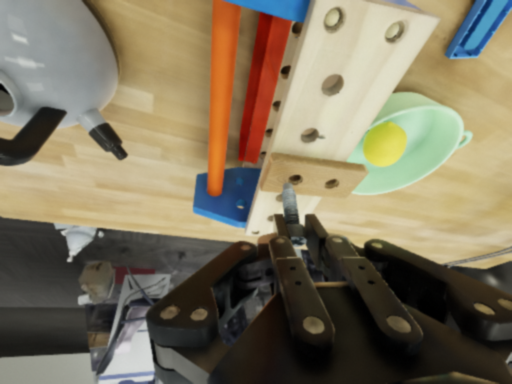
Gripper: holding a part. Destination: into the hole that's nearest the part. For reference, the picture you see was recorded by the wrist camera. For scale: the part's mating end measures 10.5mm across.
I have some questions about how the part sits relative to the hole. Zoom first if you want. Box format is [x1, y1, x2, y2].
[240, 150, 340, 250]
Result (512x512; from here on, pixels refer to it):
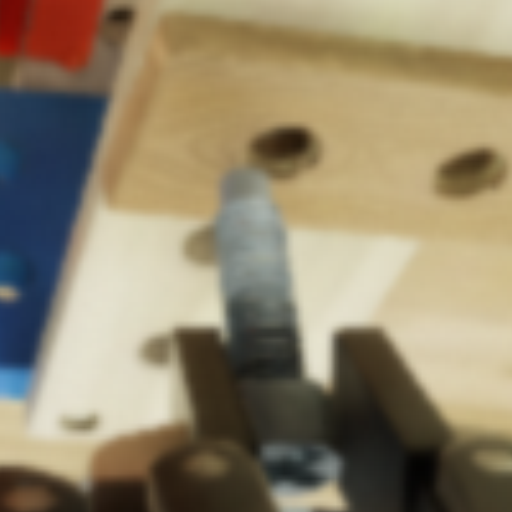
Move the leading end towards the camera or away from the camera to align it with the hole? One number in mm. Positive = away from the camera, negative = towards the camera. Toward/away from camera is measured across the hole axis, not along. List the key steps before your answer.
Leading end at (243,181), hole at (282,154)
Gap along the axis ≈ 7.6 mm
Pushed straight in, it lands at (236,146)
Its miss has a component of 17.6 px towards the camera
Scale that way ≈ 3.74 px/mm
Offset = 17.6 / 3.74 = 4.7 mm
=> +4.7
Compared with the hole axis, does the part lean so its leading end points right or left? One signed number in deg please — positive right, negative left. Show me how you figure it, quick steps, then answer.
Leading end at (243,181)
50 mm back along its center line: (278,457)
If it were straight, that would be at (300,456)
The difference has a component of 20.9 px left
At about 7.23 px/mm, that's 20.9 / 7.23 = 2.9 mm
Its rear end leans asin(2.9 / 50) = 3° that way, so its leading end points right
=> +3
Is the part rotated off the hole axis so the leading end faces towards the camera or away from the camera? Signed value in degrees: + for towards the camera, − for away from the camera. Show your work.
If it were straight, the part would be seen about 52° from end-on
It's seen about 51° from end-on
Its rear end leans 52 - 51 = 1° towards the camera, so its leading end points away from the camera
=> -1
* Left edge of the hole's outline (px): (244,162)
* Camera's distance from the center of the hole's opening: 20.6 cm
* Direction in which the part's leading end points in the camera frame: [-0.01, -0.79, 0.62]
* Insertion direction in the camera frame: [-0.07, -0.79, 0.61]
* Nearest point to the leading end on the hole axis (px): (290,188)
